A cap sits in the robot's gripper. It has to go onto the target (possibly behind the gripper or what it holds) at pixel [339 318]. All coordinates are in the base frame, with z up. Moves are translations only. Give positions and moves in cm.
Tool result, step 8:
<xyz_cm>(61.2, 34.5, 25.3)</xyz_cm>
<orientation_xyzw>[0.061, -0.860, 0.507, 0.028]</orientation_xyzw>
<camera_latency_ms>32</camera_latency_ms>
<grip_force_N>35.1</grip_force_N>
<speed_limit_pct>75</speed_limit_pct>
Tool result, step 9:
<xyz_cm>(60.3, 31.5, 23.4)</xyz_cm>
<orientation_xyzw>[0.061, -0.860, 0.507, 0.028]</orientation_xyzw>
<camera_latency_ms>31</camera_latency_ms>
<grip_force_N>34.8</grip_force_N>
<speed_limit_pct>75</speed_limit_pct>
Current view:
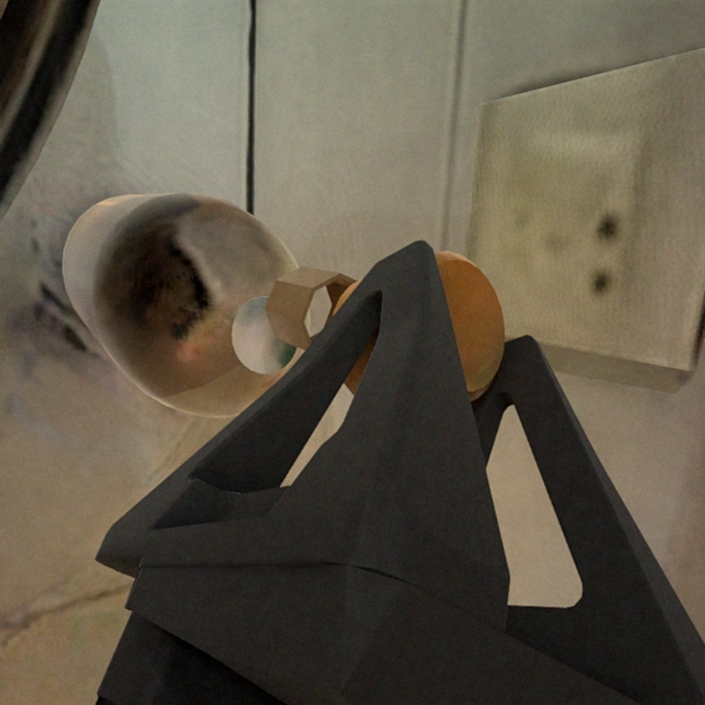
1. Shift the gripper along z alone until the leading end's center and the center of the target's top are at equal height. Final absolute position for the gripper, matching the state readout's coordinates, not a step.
(60.3, 31.5, 20.0)
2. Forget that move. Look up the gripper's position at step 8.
(61.2, 34.5, 25.3)
